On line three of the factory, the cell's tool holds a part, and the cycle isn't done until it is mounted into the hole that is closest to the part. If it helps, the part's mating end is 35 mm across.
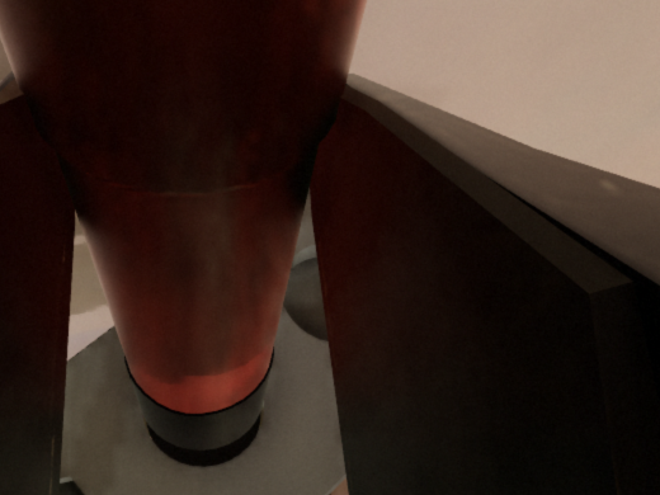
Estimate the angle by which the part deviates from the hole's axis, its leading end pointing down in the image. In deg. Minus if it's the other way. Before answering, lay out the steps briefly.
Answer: Leading end at (201, 390)
50 mm back along its center line: (196, 274)
If it were straight, that would be at (198, 322)
The difference has a component of 50.4 px up in the image
At about 4.78 px/mm, that's 50.4 / 4.78 = 10.5 mm
Its tail end leans asin(10.5 / 50) = 12° that way, so its leading end points down in the image
Final answer: 12
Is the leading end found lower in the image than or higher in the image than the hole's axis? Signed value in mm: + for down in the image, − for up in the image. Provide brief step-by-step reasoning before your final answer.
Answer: Leading end at (201, 390), hole at (203, 404)
Gap along the axis ≈ 15.0 mm
Pushed straight in, it lands at (202, 403)
Its miss has a component of 1.0 px up in the image
Scale that way ≈ 3.2 px/mm
Offset = 1.0 / 3.2 = 0.3 mm
Final answer: -0.3
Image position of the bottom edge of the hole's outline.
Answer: (202, 466)
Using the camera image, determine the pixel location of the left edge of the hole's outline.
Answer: (141, 403)
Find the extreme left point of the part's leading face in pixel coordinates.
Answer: (138, 390)
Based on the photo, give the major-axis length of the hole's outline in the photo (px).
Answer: 122 px
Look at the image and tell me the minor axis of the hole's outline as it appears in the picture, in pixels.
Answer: 119 px
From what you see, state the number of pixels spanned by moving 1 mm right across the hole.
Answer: 3.3
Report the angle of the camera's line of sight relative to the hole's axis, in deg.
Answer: 13°
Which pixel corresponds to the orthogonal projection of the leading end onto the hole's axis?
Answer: (202, 391)
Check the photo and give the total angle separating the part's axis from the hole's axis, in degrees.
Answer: 12°
